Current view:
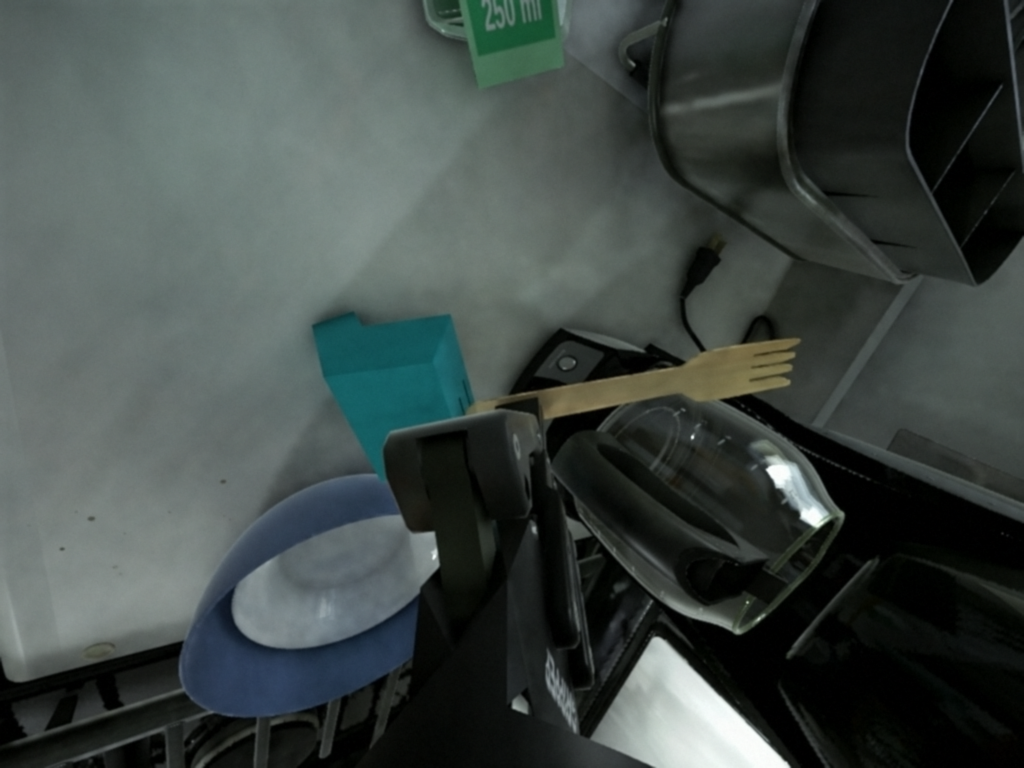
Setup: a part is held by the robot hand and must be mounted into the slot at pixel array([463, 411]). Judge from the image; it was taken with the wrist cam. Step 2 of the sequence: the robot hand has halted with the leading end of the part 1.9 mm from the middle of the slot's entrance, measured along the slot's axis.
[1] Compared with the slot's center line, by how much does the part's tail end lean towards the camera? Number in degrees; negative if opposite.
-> -3
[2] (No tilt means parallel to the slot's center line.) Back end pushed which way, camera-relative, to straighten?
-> Toward the camera.
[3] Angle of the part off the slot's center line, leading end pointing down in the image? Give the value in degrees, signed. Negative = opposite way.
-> 3
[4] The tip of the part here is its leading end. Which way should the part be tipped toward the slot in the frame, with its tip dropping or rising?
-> rising
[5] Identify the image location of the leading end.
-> [465, 419]
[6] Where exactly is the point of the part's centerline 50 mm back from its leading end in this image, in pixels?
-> [564, 401]
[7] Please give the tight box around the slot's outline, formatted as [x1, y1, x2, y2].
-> [458, 396, 467, 425]
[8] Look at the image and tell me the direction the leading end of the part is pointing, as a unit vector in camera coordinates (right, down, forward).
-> [-0.98, 0.18, 0.04]
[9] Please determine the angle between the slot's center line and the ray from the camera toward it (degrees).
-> 76°
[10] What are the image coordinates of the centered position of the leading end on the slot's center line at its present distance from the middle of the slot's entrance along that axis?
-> [466, 410]
